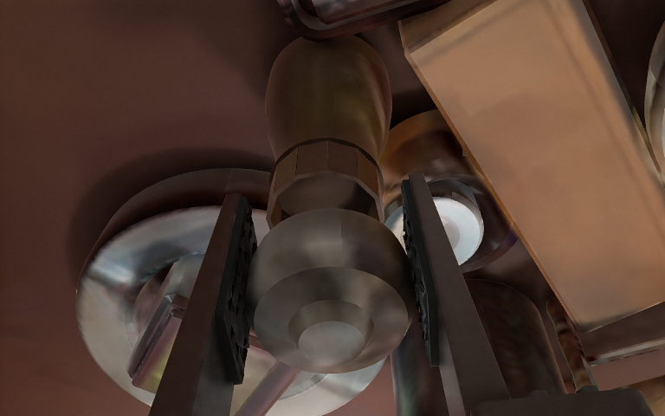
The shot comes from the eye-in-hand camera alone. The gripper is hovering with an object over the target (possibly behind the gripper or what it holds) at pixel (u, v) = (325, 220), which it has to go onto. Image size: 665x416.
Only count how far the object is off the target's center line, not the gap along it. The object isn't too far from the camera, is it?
No, it isn't.
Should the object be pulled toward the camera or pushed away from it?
pushed
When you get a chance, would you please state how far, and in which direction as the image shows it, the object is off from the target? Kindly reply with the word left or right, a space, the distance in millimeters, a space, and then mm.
right 1.7 mm
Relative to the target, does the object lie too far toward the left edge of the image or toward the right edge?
It lies too far toward the right edge.
